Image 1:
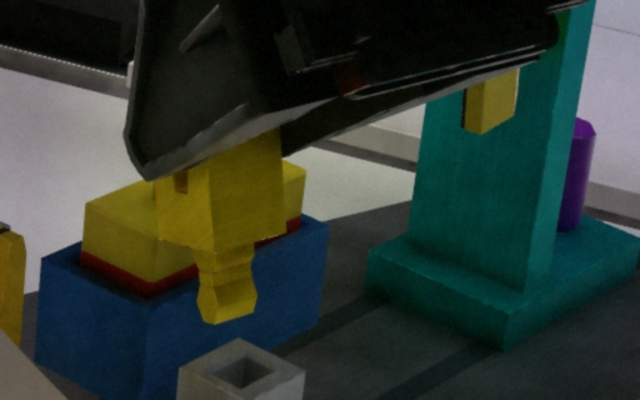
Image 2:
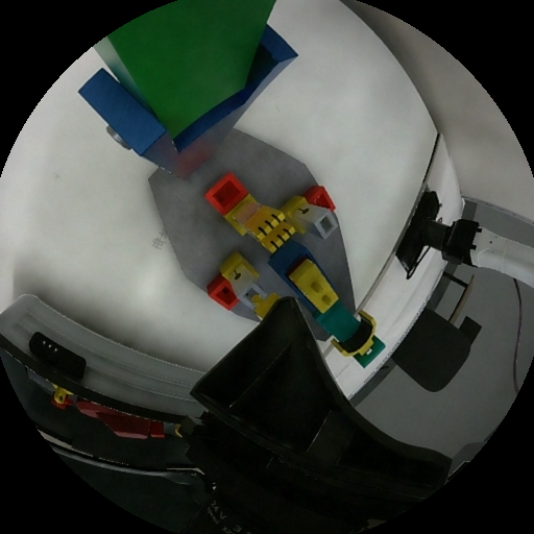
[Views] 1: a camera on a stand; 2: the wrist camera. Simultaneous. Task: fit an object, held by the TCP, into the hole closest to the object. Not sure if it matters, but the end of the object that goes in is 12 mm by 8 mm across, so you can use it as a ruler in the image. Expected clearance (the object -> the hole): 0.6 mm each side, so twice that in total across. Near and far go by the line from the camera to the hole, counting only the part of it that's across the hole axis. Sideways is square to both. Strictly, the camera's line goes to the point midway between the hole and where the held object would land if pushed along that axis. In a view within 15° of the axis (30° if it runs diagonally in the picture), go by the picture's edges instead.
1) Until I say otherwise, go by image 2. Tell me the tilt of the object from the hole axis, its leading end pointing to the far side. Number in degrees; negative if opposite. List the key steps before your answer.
Leading end at [256, 300]
10 mm back along its center line: [262, 305]
If it were straight, that would be at [260, 307]
The difference has a component of 0.3 px to the near side
At about 0.95 px/mm, that's 0.3 / 0.95 = 0.3 mm
Its back end leans asin(0.3 / 10) = 2° that way, so its leading end points to the far side
Final answer: +2
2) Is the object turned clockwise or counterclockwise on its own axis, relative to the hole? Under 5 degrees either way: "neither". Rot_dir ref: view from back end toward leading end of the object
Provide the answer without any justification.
Clockwise
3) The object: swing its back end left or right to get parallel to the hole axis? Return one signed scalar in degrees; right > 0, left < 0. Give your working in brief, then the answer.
Leading end at [256, 300]
10 mm back along its center line: [262, 305]
If it were straight, that would be at [260, 307]
The difference has a component of 3.2 px right
At about 1.25 px/mm, that's 3.2 / 1.25 = 2.6 mm
Its back end leans asin(2.6 / 10) = 15° that way, so its leading end points left
Final answer: -15
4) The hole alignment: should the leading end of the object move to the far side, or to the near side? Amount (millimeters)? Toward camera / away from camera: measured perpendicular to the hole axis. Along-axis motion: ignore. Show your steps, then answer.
Image 2: leading end at [256, 300], hole at [252, 296]
Image 1: leading end at [228, 317], hole at [242, 368]
Let g be the gap along the axis, d the offset away from image 2's camera, and s the offset to the right in image 2
s ≈ 1.0 mm
In image 2 it looks 4.5 mm out along the axis: 0.6 g + 0.8 d = 4.5
In image 1 it looks 11.4 mm out along the axis: 0.87 g + 0.3 d + 0.4 s = 11.4
Solving: g = 14.4 mm, d = -5.2 mm
Final answer: Far side, 5.2 mm
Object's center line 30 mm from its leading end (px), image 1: [219, 192]
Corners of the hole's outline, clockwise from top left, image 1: [206, 370], [245, 350], [279, 367], [240, 387]
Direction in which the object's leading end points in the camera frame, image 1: [0.06, 0.97, 0.26]
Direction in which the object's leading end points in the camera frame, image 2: [-0.55, -0.24, 0.80]
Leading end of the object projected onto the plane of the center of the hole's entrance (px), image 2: [251, 292]
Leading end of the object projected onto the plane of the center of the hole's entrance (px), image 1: [222, 371]
